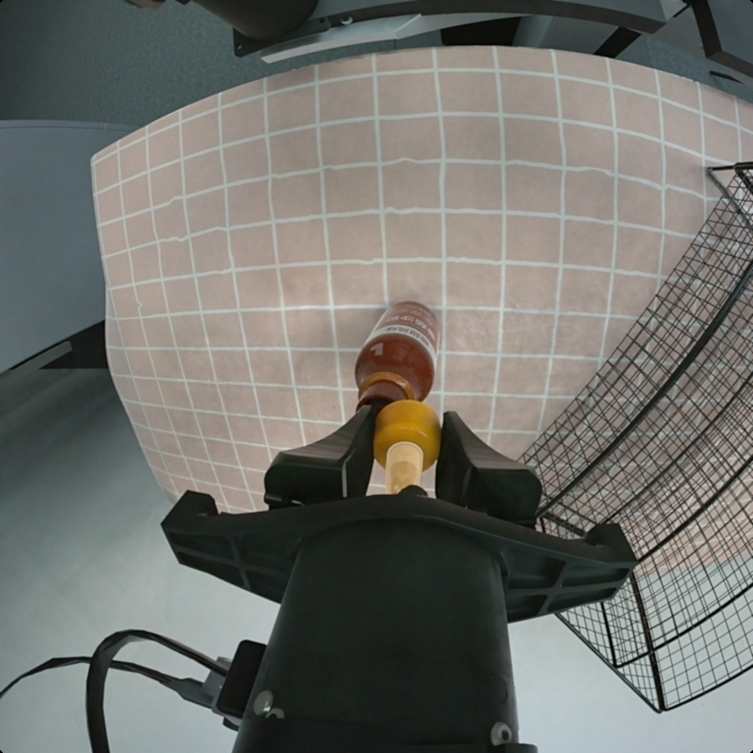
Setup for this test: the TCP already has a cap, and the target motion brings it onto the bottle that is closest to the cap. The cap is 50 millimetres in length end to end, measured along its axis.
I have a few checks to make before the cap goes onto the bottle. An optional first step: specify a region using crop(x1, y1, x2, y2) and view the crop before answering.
crop(320, 370, 500, 550)
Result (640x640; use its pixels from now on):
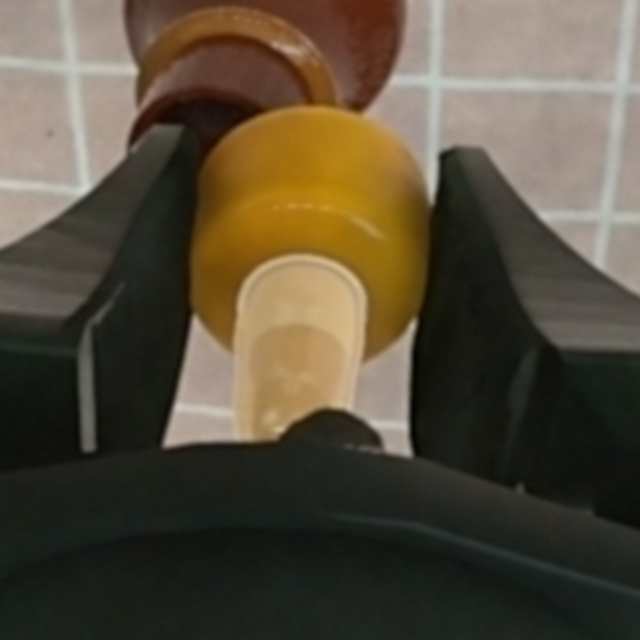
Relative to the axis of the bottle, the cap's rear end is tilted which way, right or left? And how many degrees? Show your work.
Leading end at (312, 207)
30 mm back along its center line: (303, 349)
If it were straight, that would be at (280, 346)
The difference has a component of 22.6 px right
At about 8.52 px/mm, that's 22.6 / 8.52 = 2.7 mm
Its rear end leans asin(2.7 / 30) = 5° that way, so its leading end points left
Answer: Right, 5°
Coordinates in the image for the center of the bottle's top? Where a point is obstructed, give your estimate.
(210, 164)
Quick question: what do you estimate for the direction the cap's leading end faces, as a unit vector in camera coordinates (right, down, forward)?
[0.11, -0.44, 0.89]
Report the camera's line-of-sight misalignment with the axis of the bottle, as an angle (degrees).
33°
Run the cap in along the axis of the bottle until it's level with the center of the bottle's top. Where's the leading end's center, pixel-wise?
(317, 186)
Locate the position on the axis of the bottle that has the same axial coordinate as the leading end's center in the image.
(202, 184)
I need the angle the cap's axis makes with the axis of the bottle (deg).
5°
